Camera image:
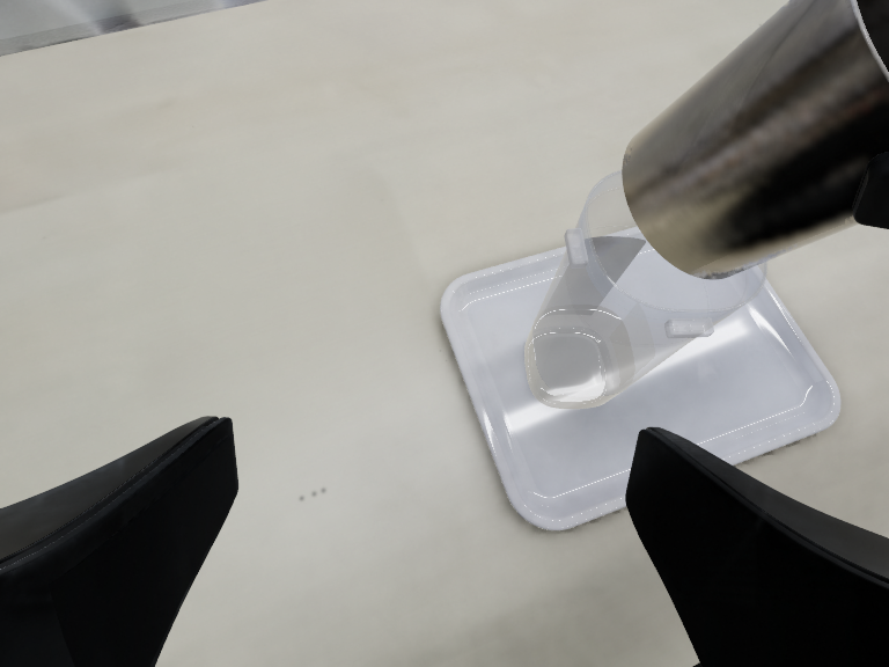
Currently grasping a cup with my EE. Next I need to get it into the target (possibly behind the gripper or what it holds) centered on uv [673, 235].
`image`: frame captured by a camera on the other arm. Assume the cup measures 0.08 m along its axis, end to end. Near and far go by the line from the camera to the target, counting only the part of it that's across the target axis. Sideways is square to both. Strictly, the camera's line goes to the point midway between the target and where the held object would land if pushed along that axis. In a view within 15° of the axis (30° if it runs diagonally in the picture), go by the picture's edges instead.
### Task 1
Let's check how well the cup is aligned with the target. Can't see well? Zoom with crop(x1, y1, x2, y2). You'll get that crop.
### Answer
crop(419, 0, 889, 470)
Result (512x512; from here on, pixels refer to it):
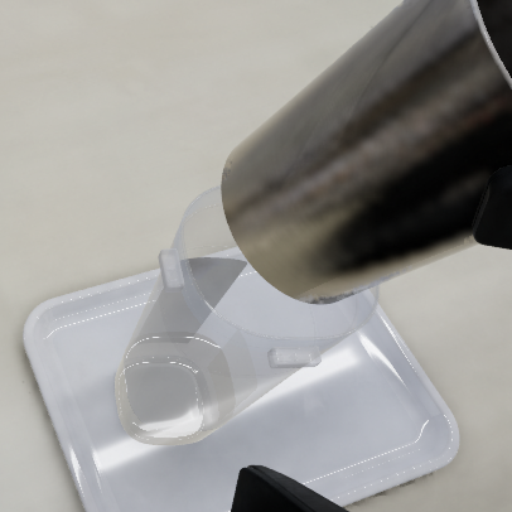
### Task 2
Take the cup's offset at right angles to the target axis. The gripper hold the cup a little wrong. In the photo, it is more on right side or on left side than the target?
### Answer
Left side
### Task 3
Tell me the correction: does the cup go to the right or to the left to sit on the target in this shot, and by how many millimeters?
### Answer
To the right, 3.5 millimeters
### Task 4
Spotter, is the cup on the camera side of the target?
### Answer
No
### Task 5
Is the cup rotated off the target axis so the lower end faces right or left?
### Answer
left
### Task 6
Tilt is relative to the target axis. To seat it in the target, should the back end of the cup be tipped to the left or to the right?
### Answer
left
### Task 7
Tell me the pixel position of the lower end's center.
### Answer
(297, 216)
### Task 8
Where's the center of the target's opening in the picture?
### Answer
(277, 256)
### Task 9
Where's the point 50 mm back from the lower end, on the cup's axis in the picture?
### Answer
(438, 129)
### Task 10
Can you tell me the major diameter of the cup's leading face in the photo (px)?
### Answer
187 px
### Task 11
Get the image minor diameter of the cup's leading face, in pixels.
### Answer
123 px
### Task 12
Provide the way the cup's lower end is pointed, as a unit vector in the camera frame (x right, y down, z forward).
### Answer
[-0.35, 0.24, 0.90]
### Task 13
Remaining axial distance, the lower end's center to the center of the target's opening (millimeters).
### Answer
18.6 mm
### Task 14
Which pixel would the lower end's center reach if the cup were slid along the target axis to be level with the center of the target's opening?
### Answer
(274, 246)
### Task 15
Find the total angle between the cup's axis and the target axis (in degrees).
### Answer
19.7 degrees
